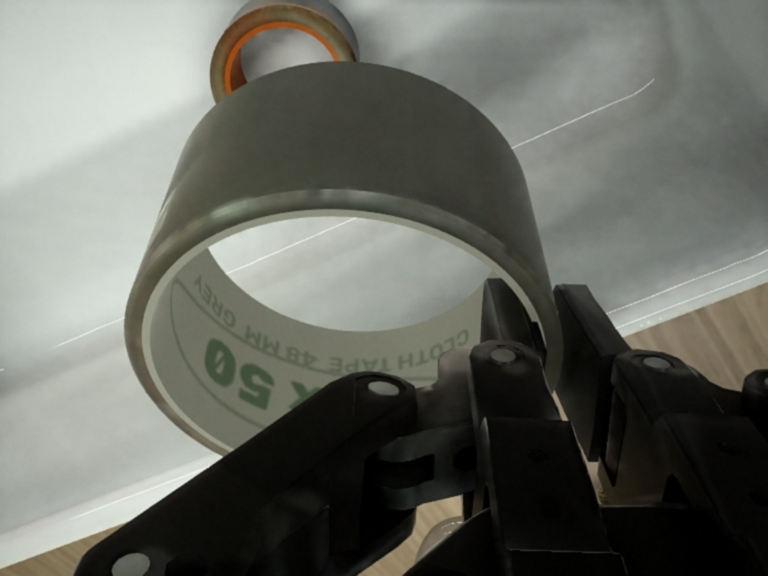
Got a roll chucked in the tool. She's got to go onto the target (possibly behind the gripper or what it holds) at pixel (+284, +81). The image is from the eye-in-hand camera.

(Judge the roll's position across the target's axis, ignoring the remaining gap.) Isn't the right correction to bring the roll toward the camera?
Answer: Yes
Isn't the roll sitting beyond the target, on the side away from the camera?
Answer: Yes
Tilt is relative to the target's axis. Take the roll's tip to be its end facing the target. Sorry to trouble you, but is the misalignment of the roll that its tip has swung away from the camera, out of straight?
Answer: No
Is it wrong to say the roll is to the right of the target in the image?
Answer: No
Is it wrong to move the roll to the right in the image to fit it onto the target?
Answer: Yes
